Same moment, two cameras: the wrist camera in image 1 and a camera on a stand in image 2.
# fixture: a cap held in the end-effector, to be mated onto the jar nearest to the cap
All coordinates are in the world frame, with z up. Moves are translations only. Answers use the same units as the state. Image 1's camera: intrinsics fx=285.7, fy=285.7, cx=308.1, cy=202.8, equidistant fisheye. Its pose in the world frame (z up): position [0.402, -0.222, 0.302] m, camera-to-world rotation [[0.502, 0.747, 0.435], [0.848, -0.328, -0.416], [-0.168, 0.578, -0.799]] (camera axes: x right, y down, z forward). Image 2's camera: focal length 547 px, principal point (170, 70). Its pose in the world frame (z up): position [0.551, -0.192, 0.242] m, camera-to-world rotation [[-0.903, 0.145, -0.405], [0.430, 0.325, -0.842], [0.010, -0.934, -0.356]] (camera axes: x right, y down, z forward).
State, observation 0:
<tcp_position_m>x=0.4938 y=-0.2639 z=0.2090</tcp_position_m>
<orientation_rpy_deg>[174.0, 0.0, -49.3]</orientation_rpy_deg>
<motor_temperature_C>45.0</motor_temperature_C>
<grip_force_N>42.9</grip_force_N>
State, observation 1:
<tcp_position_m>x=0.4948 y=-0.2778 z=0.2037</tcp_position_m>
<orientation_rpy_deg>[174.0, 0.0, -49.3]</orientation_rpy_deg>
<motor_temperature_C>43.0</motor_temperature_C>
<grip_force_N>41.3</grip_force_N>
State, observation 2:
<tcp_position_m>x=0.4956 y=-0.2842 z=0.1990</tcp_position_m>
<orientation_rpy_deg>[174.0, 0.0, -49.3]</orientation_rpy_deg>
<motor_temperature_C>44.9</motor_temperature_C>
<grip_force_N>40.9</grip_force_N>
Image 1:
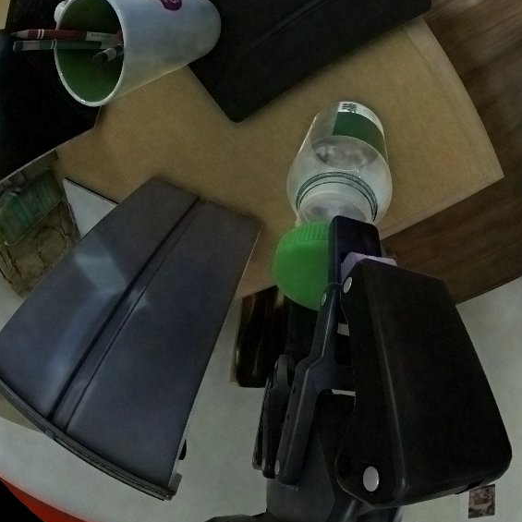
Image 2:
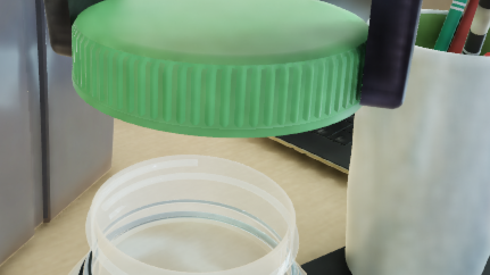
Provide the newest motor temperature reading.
44.9 C

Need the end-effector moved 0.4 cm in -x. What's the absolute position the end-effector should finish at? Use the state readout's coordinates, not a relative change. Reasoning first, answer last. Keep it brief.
Now at x=0.4956 y=-0.2842 z=0.1990
Move by x=-0.0040 y=0.0000 z=0.0000
x: 0.4956 - 0.0040 = 0.4916
y: -0.2842 + 0.0000 = -0.2842
z: 0.1990 + 0.0000 = 0.1990
So: x=0.4916 y=-0.2842 z=0.1990

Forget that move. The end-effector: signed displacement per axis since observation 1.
x=0.0008 y=-0.0064 z=-0.0047

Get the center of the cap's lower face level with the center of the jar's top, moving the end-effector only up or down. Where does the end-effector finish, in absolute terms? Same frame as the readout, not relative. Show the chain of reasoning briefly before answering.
Now at x=0.4956 y=-0.2842 z=0.1990
Move by x=0.0000 y=0.0000 z=-0.0343
x: 0.4956 + 0.0000 = 0.4956
y: -0.2842 + 0.0000 = -0.2842
z: 0.1990 - 0.0343 = 0.1647
So: x=0.4956 y=-0.2842 z=0.1647
